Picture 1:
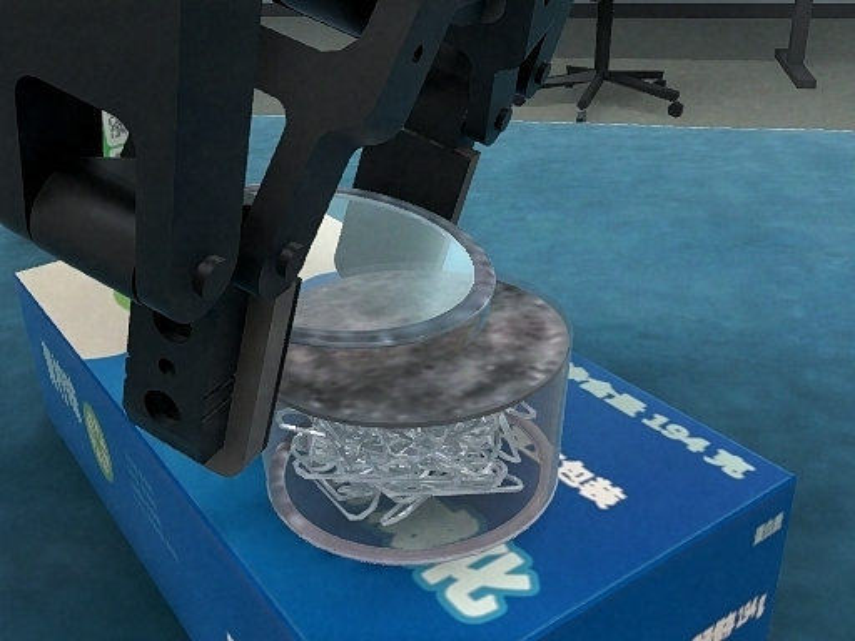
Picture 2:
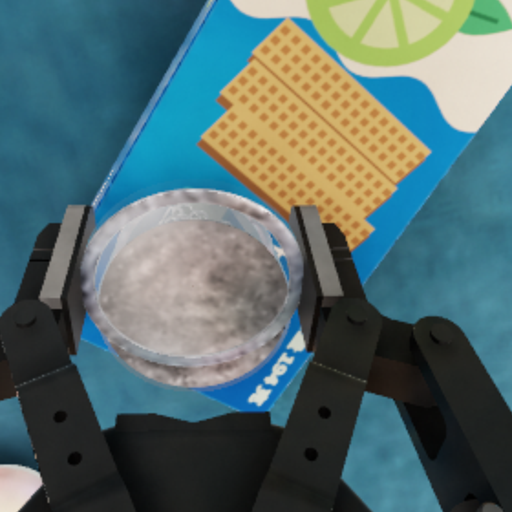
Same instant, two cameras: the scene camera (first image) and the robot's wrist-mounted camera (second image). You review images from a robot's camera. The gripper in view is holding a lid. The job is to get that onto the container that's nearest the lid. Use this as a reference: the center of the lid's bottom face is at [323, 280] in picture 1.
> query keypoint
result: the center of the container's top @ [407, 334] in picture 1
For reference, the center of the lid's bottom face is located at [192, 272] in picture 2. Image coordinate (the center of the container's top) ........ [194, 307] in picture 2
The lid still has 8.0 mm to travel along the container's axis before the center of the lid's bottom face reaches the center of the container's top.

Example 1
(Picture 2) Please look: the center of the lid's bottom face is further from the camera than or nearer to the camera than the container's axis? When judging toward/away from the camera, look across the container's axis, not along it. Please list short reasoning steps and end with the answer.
Picture 2: leading end at [192, 272], container at [194, 307]
Picture 1: leading end at [323, 280], container at [407, 334]
Let g be the gap along the axis, d the offset away from picture 2's camera, and s the offset to the right in picture 2
s ≈ -0.6 mm
In picture 2 it looks -9.7 mm out along the axis: 0.52 g + 0.86 d = -9.7
In picture 1 it looks 10.2 mm out along the axis: 0.88 g - 0.21 d + 0.42 s = 10.2
Solving: g = 8.0 mm, d = -16.1 mm
Answer: Nearer

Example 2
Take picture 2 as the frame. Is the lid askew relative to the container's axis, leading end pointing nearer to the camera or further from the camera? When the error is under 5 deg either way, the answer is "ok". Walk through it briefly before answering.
If it were straight, the lid would be seen about 28° from end-on
It's seen about 39° from end-on
Its tail end leans 39 - 28 = 11° further from the camera, so its leading end points nearer to the camera
Answer: Nearer
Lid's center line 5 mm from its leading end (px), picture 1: [326, 256]
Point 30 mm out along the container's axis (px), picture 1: [400, 171]
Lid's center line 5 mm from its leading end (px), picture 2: [193, 283]
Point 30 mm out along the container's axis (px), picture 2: [194, 371]
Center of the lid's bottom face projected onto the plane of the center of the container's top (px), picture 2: [192, 259]
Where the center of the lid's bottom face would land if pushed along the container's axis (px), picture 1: [327, 320]
